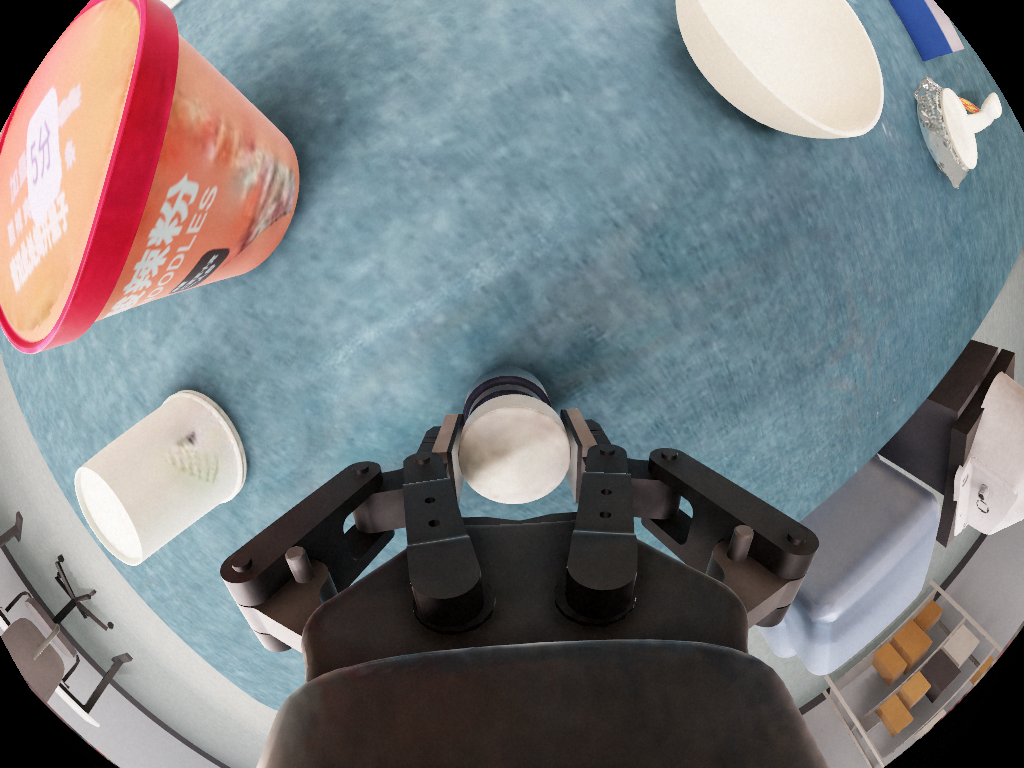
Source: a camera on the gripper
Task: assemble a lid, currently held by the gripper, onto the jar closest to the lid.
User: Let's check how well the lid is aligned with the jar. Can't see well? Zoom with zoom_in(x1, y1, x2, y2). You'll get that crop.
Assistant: zoom_in(410, 320, 590, 500)
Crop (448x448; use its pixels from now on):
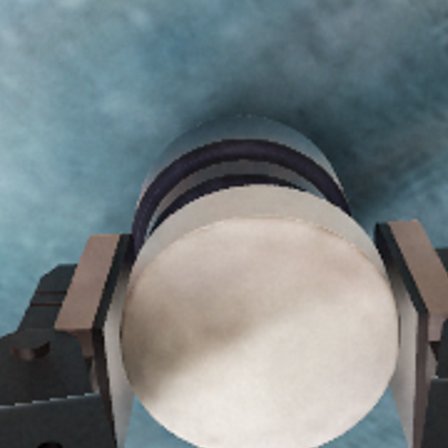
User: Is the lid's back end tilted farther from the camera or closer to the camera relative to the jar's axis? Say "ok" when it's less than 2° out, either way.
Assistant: farther
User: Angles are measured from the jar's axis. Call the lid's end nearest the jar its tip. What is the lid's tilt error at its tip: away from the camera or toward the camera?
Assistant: The tip is off by 4° toward the camera.
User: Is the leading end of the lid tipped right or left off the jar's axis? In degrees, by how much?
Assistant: right, 1°
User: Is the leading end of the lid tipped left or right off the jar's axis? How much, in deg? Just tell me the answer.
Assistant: right, 1°
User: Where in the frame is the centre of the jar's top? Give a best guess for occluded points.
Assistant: [245, 278]
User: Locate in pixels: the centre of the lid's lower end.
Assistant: [258, 305]
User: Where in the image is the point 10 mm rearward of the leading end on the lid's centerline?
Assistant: [260, 339]
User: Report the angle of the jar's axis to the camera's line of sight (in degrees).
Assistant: 23°
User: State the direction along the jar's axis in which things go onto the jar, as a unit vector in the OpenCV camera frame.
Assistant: [-0.04, -0.28, 0.96]
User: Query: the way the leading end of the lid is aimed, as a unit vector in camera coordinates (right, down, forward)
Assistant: [-0.03, -0.34, 0.94]
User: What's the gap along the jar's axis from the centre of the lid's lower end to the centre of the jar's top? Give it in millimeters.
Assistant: 11 mm
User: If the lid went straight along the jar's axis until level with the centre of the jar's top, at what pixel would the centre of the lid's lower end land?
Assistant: [255, 277]
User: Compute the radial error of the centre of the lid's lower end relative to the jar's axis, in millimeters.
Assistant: 2 mm
